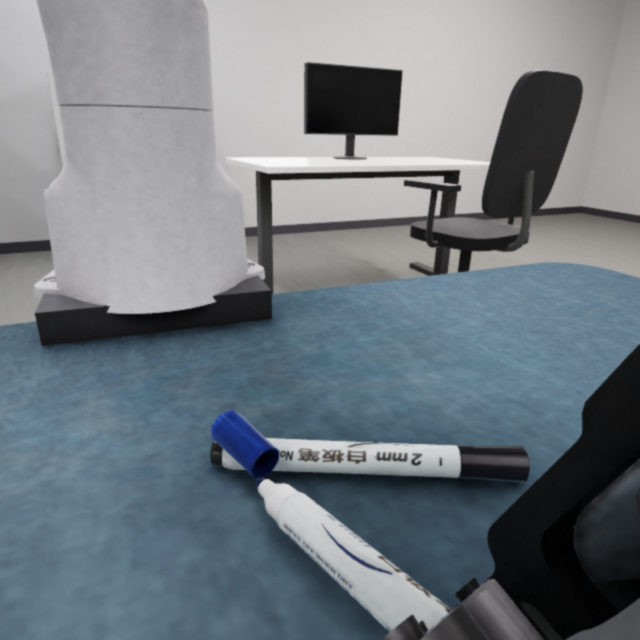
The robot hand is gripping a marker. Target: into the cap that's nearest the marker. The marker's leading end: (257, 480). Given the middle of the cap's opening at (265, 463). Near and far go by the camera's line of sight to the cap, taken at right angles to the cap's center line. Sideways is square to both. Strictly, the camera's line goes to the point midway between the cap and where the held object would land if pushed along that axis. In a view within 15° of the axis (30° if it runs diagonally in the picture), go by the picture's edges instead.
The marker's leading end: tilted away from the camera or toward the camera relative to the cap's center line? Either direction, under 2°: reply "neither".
Away
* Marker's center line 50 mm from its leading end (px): (333, 546)
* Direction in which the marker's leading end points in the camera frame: [-0.60, -0.17, 0.78]
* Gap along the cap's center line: 2.4 mm
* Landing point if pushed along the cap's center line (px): (254, 477)
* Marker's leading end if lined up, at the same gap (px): (269, 466)
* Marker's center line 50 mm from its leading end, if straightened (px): (343, 566)
